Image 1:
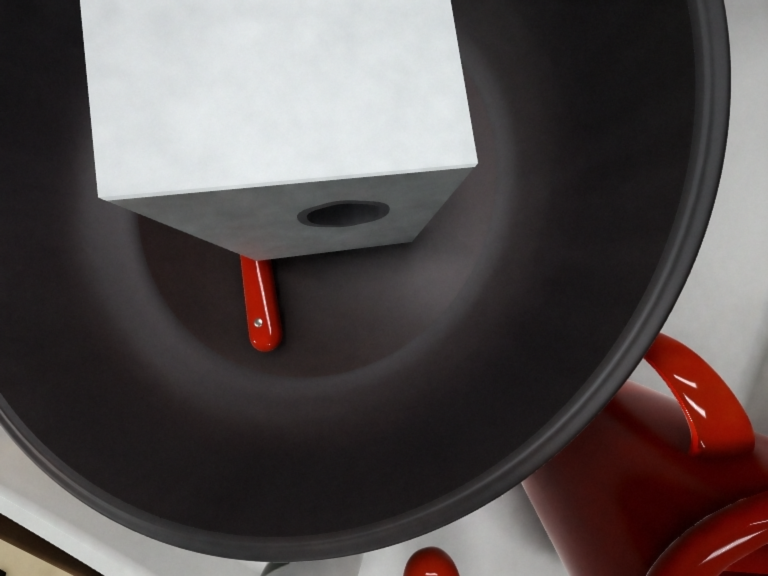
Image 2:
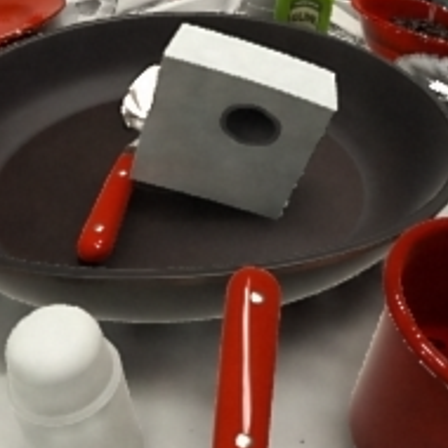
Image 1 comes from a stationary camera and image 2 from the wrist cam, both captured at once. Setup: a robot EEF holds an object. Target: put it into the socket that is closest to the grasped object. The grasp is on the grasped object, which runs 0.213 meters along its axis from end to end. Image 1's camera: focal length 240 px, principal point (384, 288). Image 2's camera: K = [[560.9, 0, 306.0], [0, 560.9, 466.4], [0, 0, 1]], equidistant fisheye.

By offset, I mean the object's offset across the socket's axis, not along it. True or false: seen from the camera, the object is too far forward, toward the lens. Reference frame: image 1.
True
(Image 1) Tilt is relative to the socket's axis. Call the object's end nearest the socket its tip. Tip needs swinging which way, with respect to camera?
Away from the camera.
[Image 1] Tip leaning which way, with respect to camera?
Toward the camera.
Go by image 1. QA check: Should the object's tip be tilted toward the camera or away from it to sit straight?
The tip should be tilted 2° away from the camera.
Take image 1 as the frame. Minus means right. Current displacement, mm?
-10 mm
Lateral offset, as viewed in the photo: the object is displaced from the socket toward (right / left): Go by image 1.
Right
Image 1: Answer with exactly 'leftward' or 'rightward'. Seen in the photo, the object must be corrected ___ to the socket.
leftward
